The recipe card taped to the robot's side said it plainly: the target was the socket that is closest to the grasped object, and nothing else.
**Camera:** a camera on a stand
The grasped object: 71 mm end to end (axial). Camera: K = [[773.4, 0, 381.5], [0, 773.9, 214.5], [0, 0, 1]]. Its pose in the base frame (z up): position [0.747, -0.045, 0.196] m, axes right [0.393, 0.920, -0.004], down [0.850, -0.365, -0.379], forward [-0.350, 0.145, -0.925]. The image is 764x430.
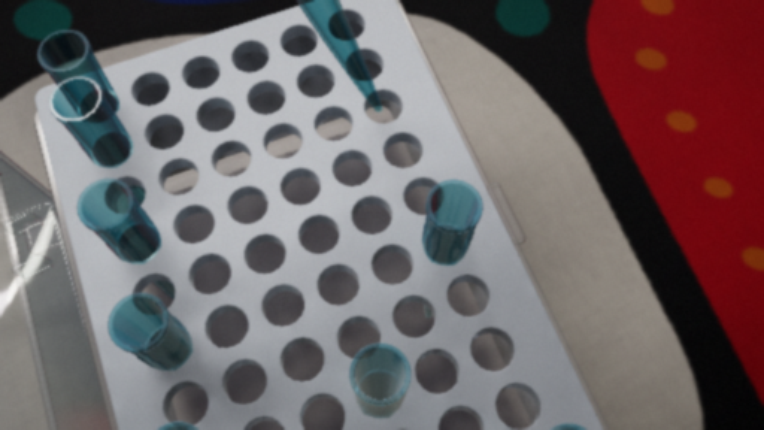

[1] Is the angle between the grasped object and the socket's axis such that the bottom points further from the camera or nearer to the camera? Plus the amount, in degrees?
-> 4° nearer
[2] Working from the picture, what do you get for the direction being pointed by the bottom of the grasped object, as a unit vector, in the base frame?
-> [0.17, 0.24, -0.96]
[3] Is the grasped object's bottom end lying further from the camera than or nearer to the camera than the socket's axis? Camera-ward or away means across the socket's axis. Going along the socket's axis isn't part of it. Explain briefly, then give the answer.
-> Bottom at (379, 109), socket at (383, 106)
Gap along the axis ≈ 1.3 mm
Pushed straight in, it lands at (379, 112)
Its miss has a component of 5.9 px nearer to the camera
Scale that way ≈ 4.38 px/mm
Offset = 5.9 / 4.38 = 1.3 mm
So: nearer
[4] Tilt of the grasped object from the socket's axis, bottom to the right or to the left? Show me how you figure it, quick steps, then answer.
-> Bottom at (379, 109)
30 mm back along its center line: (324, 12)
If it were straight, that would be at (377, 15)
The difference has a component of 53.1 px to the left
At about 6.13 px/mm, that's 53.1 / 6.13 = 8.7 mm
Its back end leans asin(8.7 / 30) = 17° that way, so its bottom points to the right
So: right
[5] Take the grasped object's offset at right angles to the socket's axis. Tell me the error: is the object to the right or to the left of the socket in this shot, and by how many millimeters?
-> To the left, 0.9 millimeters
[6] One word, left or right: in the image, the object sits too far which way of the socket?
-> left
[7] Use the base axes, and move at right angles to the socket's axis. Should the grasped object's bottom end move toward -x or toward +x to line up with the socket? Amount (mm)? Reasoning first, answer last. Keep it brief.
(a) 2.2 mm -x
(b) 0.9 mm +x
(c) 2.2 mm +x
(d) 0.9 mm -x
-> Move to the right ≈ 0.9 mm, along [0.38, 0.92, 0.00]
Move further from the camera ≈ 1.4 mm, along [-0.92, 0.38, 0.00]
x: 0.9 × 0.38 + 1.4 × -0.92 = -0.9 mm
So: d
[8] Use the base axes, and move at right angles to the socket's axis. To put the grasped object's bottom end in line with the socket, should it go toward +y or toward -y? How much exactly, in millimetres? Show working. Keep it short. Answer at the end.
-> Move to the right ≈ 0.9 mm, along [0.38, 0.92, 0.00]
Move further from the camera ≈ 1.4 mm, along [-0.92, 0.38, 0.00]
y: 0.9 × 0.92 + 1.4 × 0.38 = 1.4 mm
So: 1.4 mm +y
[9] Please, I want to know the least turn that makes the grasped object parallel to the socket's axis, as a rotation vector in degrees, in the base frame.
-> [-14, 10, 0]
